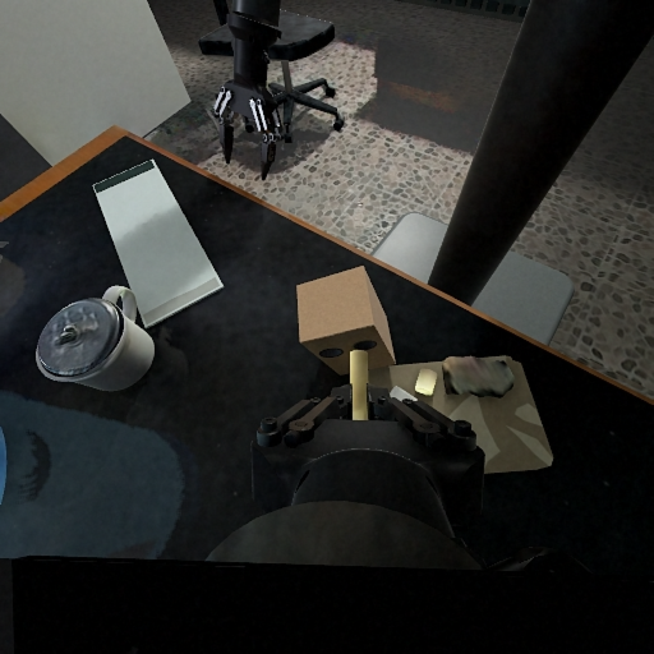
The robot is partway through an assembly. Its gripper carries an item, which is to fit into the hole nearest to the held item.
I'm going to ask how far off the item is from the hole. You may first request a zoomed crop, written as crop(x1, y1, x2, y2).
crop(280, 300, 410, 430)
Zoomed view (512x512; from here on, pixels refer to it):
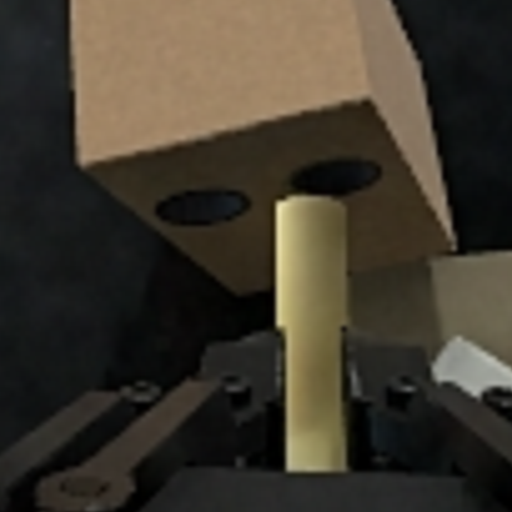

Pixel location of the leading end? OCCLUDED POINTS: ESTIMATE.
x=310, y=207

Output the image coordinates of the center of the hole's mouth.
x=332, y=178

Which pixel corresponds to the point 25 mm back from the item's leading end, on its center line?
x=312, y=329

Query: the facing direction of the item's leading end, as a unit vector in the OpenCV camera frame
[0.03, -0.91, 0.40]

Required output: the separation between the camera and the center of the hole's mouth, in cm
24.5 cm

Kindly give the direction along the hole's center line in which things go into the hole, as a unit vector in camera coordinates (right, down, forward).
[-0.09, -0.89, 0.45]

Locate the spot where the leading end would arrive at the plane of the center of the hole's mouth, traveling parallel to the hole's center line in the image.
x=307, y=186

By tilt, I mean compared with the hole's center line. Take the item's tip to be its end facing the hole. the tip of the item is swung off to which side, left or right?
right

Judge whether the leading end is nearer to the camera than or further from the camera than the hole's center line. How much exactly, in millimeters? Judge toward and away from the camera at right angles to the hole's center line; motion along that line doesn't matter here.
Can't tell exactly from this view: probably between 3.0 mm nearer and 9.0 mm further. I'd look again from closer, or from another side.
